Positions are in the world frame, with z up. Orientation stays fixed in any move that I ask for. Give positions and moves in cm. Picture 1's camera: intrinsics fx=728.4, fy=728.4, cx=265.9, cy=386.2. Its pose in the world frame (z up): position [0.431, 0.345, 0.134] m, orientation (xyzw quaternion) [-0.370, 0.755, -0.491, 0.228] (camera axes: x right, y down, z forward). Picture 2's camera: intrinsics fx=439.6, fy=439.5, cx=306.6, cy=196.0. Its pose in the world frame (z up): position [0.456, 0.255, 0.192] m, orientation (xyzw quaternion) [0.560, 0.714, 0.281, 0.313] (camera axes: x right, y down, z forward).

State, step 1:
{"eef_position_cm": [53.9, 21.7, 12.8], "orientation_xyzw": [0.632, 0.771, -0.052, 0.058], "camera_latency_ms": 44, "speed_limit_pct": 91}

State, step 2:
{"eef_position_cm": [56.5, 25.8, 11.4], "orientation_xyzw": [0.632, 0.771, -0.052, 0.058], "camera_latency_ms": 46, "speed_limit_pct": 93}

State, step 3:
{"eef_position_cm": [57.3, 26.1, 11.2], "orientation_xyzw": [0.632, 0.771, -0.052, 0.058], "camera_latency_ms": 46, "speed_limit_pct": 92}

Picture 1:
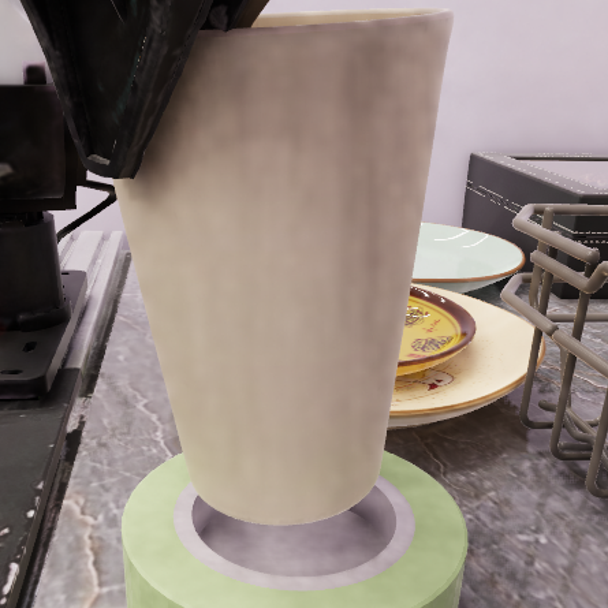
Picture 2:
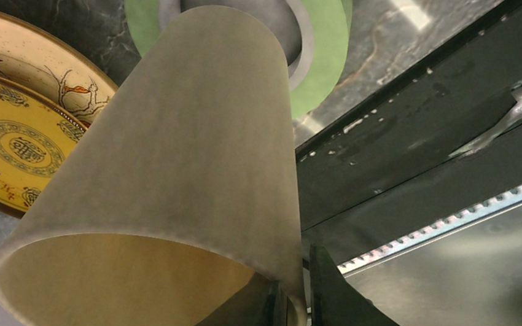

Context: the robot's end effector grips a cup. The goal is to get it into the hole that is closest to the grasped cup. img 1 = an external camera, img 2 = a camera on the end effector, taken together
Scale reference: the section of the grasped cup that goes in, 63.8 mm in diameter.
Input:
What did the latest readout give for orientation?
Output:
[0.632, 0.771, -0.052, 0.058]
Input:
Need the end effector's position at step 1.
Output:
[53.9, 21.7, 12.8]
